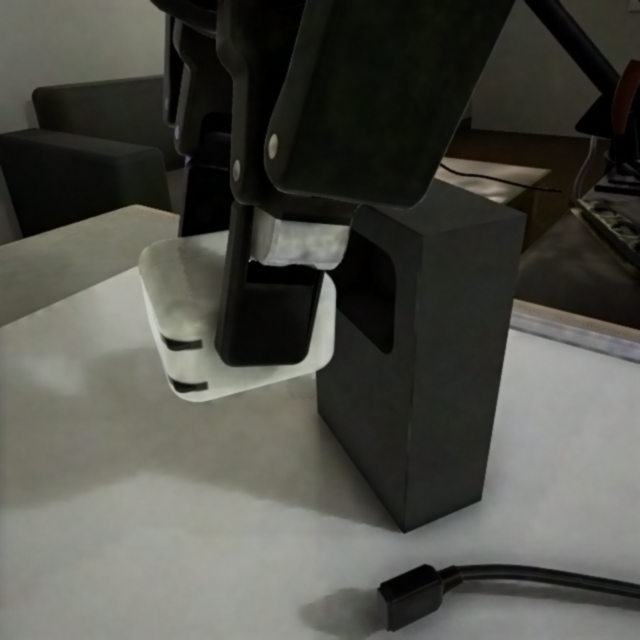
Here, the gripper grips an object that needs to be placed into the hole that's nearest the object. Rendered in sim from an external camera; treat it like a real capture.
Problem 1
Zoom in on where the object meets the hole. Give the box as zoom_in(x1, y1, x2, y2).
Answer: zoom_in(100, 130, 440, 470)
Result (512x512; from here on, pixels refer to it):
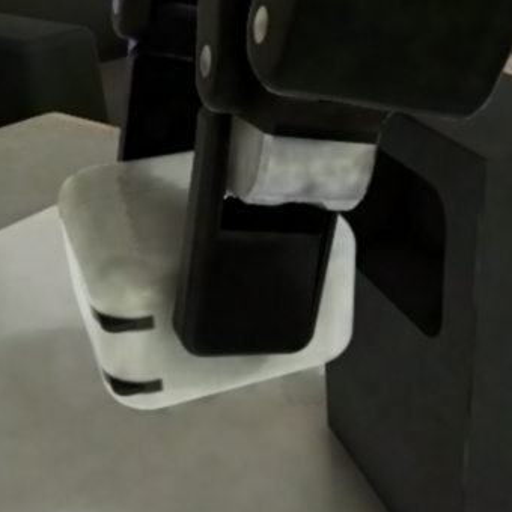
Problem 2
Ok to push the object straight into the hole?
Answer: No. Turn the object 5 degrees counterclockwise, as seen from its rear end. Then push it straight in.
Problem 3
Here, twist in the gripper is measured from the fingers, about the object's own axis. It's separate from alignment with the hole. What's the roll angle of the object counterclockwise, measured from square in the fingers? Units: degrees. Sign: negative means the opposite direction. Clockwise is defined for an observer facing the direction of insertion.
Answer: -7
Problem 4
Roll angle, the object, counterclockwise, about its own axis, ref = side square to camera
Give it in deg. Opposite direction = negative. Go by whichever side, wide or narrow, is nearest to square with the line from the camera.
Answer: -33
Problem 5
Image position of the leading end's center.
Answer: (317, 239)
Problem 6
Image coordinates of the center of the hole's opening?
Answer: (381, 224)
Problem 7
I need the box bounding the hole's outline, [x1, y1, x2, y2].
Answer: [330, 115, 447, 350]
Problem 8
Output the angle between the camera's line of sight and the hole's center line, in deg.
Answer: 66 degrees
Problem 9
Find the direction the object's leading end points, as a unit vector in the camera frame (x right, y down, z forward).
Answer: [0.91, -0.21, 0.34]
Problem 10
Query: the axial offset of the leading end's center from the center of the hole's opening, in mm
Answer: 13.8 mm
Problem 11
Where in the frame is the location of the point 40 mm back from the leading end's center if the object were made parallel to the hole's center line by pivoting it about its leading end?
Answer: (110, 286)
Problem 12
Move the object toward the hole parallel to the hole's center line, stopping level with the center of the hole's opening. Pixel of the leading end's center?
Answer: (381, 225)
